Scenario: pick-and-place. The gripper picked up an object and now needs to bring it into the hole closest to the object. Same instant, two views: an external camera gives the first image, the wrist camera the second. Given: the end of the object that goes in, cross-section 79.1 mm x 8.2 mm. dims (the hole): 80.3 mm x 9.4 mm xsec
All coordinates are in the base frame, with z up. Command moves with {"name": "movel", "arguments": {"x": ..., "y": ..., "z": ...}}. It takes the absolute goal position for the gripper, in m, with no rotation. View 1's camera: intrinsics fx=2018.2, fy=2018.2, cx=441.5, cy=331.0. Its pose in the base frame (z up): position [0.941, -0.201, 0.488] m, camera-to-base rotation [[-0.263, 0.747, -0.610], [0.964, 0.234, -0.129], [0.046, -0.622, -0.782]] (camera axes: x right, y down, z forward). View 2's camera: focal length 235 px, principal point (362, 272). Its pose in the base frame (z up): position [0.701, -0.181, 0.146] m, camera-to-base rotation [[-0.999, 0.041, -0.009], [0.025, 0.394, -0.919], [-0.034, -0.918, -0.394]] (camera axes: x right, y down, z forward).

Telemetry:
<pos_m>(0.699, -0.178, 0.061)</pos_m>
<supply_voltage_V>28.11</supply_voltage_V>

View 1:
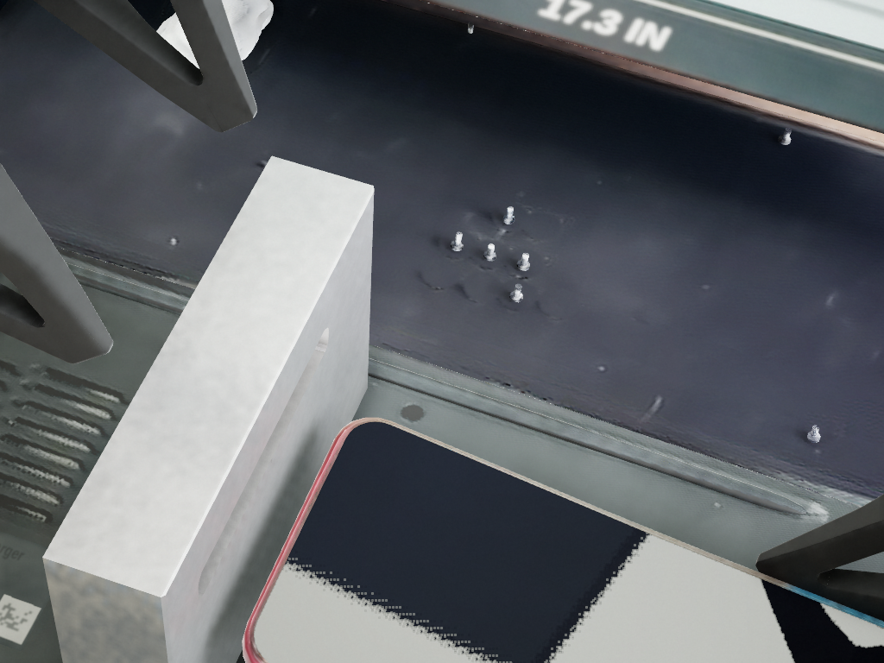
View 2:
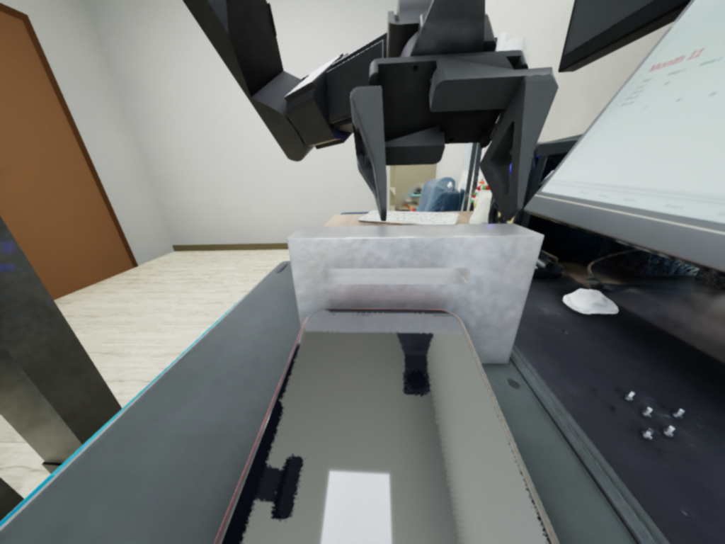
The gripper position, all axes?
(0.699, -0.178, 0.061)
